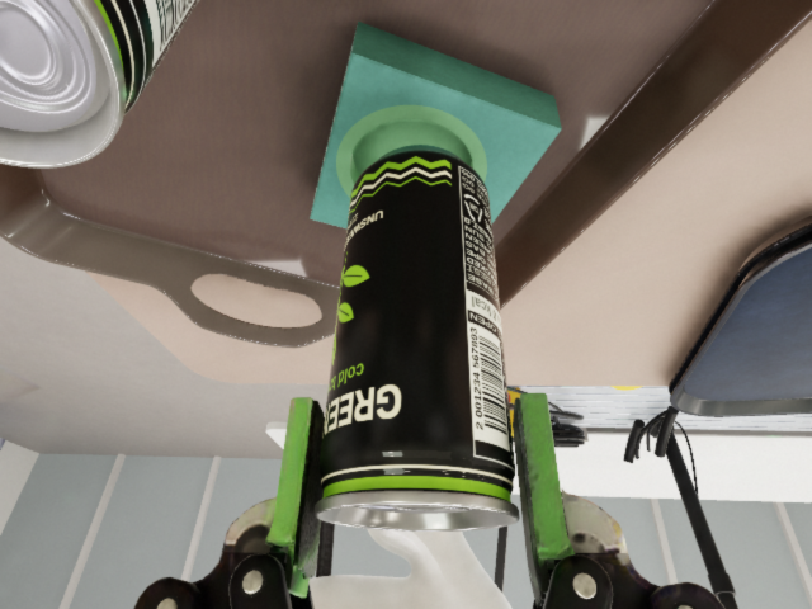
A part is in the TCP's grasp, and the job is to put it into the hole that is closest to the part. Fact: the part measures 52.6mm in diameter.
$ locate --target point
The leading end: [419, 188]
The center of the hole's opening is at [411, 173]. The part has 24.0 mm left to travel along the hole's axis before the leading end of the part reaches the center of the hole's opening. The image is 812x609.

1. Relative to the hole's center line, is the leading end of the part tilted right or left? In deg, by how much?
1° left

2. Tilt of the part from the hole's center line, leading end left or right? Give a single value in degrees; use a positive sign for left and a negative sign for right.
1

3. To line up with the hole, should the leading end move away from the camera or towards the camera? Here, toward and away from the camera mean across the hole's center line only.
away

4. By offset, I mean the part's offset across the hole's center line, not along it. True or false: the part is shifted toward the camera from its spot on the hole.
True

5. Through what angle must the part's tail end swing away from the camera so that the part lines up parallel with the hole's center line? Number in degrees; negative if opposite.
-2

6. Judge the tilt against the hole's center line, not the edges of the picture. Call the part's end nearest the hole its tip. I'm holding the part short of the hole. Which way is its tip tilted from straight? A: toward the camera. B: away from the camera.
A

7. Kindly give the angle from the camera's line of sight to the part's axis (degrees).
44

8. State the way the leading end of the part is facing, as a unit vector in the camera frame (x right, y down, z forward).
[0.02, -0.85, 0.52]

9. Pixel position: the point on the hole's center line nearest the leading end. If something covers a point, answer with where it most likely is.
[408, 212]

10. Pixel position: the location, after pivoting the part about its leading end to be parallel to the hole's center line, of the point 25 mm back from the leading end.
[417, 236]

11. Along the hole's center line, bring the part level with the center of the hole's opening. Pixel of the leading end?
[421, 148]
